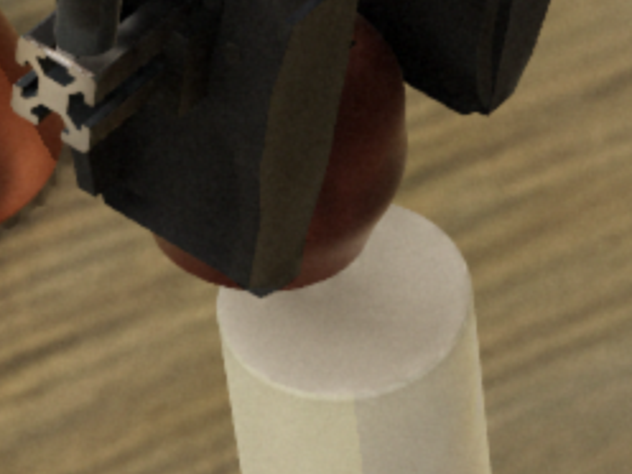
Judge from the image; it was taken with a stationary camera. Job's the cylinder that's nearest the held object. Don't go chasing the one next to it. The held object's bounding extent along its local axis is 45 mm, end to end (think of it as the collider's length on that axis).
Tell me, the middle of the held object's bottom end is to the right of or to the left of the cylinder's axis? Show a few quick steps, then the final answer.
Leading end at [259, 218], cylinder at [343, 293]
Gap along the axis ≈ 12.4 mm
Pushed straight on, it lands at [269, 287]
Its miss has a component of 73.3 px left
Scale that way ≈ 8.71 px/mm
Offset = 73.3 / 8.71 = 8.4 mm
=> left
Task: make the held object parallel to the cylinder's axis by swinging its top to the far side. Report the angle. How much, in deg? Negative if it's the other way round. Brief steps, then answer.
If it were straight, the held object would be seen about 40° from end-on
It's seen about 50° from end-on
Its top leans 50 - 40 = 10° to the far side, so its leading end points to the near side
=> -10
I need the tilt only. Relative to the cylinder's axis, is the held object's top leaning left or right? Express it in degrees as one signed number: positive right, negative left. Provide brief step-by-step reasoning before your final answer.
Leading end at [259, 218]
10 mm back along its center line: [263, 150]
If it were straight, that would be at [251, 162]
The difference has a component of 13.1 px right
At about 8.92 px/mm, that's 13.1 / 8.92 = 1.5 mm
Its top leans asin(1.5 / 10) = 9° that way, so its leading end points left
=> +9
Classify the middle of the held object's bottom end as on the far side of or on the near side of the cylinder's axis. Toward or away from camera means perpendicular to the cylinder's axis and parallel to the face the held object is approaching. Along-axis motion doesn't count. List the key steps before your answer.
Leading end at [259, 218], cylinder at [343, 293]
Gap along the axis ≈ 12.4 mm
Pushed straight on, it lands at [269, 287]
Its miss has a component of 15.8 px to the far side
Scale that way ≈ 6.76 px/mm
Offset = 15.8 / 6.76 = 2.3 mm
=> far side
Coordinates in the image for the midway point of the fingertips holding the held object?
[298, 156]
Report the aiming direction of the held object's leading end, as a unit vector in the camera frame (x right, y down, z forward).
[-0.04, 0.77, 0.64]
